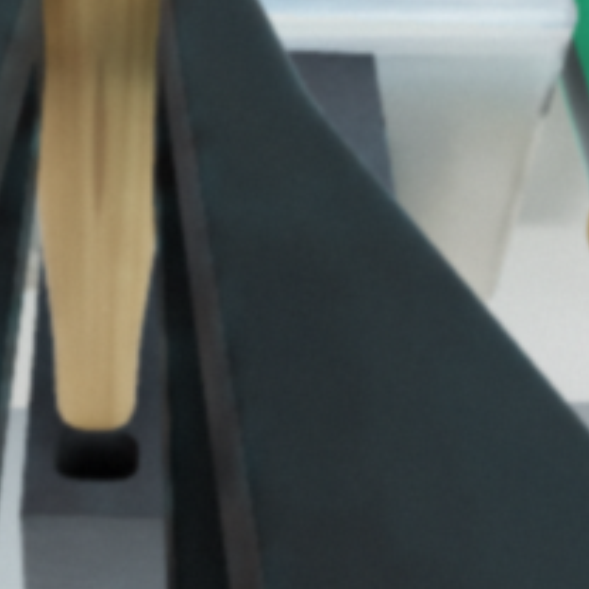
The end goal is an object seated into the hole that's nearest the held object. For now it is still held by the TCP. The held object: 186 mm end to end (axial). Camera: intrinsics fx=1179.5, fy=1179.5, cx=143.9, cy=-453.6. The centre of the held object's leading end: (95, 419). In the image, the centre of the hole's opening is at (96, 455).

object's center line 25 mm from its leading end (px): (97, 338)
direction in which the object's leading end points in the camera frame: [-0.03, 0.82, 0.58]
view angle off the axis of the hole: 16 deg
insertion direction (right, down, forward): [-0.05, 0.81, 0.59]
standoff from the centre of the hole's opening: 5.9 mm
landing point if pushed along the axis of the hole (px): (94, 435)
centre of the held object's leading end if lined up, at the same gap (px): (97, 439)

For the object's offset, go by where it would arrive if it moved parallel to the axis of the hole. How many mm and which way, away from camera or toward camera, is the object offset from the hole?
2.2 mm away from the camera.

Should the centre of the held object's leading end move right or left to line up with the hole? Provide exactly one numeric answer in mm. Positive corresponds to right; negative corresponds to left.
0.4

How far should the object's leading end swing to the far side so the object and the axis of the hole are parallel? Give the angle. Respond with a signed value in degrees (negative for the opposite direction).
1

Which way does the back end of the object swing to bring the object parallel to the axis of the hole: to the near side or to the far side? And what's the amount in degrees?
1 deg to the near side

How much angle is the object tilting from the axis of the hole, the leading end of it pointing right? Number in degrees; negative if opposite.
1
